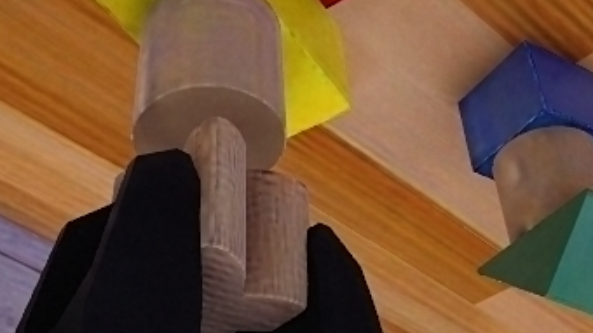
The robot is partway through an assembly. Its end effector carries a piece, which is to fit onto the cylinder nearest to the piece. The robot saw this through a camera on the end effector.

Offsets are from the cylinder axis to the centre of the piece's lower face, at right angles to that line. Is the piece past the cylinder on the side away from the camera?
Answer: No
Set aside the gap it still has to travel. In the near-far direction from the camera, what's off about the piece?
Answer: It's too near the camera.
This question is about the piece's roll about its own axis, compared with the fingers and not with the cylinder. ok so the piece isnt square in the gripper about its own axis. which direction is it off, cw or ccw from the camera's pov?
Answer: cw
